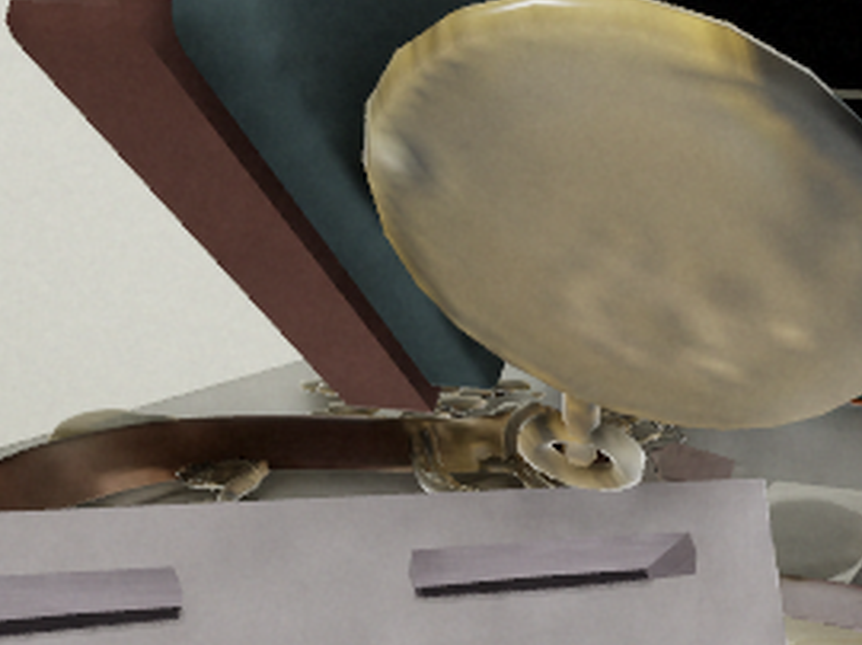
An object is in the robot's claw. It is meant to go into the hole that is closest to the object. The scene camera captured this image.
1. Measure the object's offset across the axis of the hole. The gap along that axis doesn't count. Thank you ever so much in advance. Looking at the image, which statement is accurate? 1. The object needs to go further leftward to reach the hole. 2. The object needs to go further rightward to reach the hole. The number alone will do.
2

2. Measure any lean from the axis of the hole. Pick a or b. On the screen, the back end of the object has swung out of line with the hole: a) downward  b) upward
b

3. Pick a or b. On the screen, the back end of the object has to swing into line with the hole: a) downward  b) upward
a

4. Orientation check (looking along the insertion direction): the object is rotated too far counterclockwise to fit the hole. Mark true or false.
False
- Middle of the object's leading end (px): (572, 479)
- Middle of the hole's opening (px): (561, 563)
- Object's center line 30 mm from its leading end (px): (726, 86)
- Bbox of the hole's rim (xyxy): [408, 532, 697, 598]

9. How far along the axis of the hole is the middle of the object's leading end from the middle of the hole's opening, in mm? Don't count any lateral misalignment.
Hard to tell when looking along the axis: about 23 to 34 mm. A side view would help.
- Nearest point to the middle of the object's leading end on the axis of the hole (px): (615, 484)
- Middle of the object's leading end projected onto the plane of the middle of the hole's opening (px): (530, 560)
